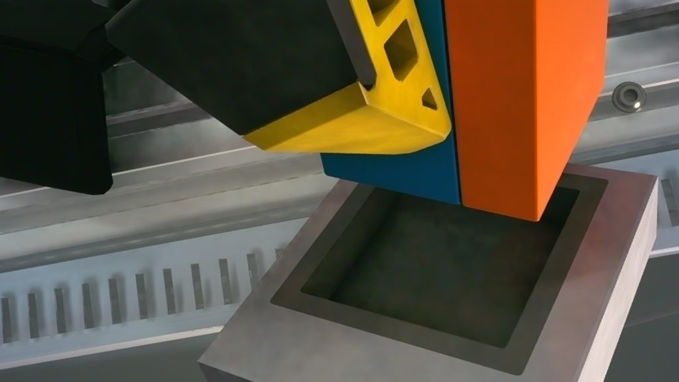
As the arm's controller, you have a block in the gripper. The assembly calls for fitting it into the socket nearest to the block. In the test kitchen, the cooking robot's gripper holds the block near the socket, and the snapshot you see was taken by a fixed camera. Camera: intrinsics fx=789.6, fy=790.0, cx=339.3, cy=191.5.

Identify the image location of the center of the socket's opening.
(441, 240)
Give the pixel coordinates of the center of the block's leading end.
(467, 130)
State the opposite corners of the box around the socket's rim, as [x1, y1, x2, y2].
[298, 159, 581, 349]
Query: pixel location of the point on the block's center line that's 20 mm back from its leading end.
(462, 64)
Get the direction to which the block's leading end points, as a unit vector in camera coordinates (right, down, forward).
[0.17, 0.75, 0.64]
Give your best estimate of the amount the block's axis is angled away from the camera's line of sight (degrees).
53 deg
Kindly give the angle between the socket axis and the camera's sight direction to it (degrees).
47 deg
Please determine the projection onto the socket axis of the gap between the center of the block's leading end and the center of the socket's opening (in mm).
23.2 mm
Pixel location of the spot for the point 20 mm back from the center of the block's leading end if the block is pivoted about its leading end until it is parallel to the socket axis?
(457, 64)
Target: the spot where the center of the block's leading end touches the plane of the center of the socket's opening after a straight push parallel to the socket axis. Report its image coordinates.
(477, 197)
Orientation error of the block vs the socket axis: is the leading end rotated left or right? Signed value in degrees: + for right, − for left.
-3
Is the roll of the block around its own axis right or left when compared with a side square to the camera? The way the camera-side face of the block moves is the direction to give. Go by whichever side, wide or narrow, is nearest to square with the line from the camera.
left
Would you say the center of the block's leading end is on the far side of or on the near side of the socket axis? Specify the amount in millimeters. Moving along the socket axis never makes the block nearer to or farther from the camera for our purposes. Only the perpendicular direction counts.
far side, 14.7 mm
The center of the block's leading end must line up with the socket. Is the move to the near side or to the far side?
near side
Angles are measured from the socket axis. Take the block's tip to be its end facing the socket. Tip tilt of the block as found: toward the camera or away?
As found, the tip is tilted 2° away from the camera.
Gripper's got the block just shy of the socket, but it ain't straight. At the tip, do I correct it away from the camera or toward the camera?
Toward
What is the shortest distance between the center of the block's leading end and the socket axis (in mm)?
18.7 mm
